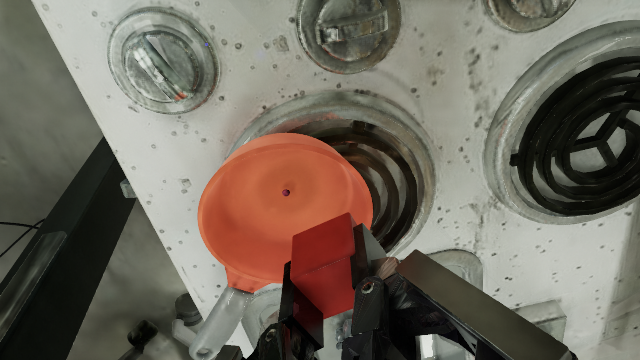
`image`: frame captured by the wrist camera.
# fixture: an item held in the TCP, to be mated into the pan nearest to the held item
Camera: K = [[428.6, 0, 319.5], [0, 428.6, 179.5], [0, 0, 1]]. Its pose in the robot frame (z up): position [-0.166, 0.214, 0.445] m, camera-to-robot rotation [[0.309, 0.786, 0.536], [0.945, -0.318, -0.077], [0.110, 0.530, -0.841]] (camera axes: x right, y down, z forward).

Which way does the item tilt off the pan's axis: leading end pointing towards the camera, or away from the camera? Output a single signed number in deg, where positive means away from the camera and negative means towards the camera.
+1.2

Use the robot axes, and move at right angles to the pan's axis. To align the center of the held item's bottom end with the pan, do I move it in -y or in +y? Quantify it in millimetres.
21 mm -y

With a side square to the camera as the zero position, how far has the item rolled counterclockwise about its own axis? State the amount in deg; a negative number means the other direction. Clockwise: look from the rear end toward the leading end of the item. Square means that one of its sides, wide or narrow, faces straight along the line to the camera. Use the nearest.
+23.1

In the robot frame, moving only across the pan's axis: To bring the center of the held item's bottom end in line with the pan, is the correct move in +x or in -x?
-x

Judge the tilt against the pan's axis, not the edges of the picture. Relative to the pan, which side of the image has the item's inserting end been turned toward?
Right

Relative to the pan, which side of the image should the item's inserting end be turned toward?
Left

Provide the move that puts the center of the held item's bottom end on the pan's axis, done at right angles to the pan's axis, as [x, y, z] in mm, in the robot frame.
[-5.2, -21.0, 0.0]

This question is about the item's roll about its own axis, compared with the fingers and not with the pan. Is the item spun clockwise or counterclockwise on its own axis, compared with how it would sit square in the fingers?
Clockwise

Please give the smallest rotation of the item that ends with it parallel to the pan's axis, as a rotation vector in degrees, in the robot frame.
[-5, 2, 0]

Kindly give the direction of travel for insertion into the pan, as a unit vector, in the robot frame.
[0.00, 0.00, -1.00]
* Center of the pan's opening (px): x=286, y=221
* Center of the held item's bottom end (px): x=333, y=244
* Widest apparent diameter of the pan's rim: 165 px
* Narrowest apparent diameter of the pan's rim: 131 px
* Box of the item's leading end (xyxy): [291, 210, 375, 275]
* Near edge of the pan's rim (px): x=274, y=149
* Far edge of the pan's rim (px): x=297, y=279
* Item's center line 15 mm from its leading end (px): x=335, y=266
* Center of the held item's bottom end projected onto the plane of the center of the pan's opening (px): x=328, y=216
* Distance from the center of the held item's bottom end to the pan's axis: 22 mm
